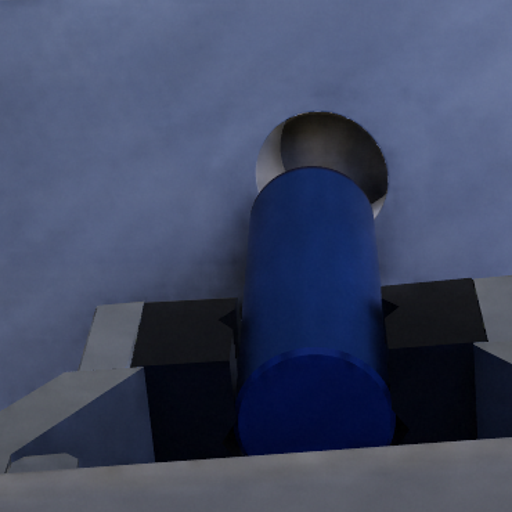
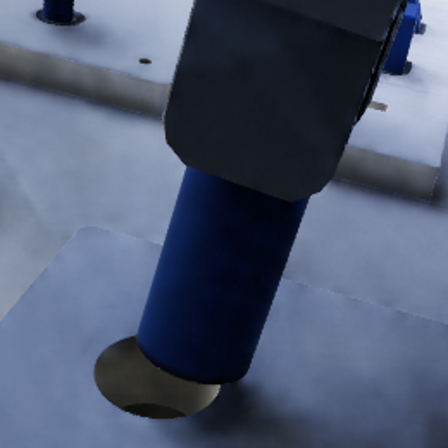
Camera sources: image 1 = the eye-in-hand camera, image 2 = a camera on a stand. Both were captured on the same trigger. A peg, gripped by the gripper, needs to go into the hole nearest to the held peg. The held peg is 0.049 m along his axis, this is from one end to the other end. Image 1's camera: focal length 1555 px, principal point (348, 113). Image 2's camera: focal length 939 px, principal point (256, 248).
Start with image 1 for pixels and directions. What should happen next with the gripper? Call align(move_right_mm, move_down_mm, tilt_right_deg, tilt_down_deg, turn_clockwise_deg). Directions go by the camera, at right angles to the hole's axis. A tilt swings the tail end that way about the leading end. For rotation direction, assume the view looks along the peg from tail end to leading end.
align(0.1, -4.4, -12, -5, 0)
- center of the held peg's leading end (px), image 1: (311, 222)
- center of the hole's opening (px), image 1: (321, 177)
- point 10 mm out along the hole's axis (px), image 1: (304, 199)
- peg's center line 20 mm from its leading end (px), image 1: (312, 291)
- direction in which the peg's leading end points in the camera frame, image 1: [-0.03, -0.32, 0.95]
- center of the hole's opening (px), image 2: (158, 373)
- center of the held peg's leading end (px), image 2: (192, 353)
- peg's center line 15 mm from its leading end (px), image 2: (224, 255)
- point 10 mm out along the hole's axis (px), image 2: (165, 316)
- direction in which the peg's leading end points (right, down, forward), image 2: [-0.30, 0.88, 0.37]
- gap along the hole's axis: 5.5 mm
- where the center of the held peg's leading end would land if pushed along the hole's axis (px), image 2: (187, 384)
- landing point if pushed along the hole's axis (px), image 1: (320, 209)
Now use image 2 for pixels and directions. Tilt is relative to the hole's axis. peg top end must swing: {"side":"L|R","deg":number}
{"side":"L","deg":8}
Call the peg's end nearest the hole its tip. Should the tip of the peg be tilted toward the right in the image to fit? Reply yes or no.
yes
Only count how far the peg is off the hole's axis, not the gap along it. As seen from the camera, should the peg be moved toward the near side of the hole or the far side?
far
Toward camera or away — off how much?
1.3 mm toward the camera.
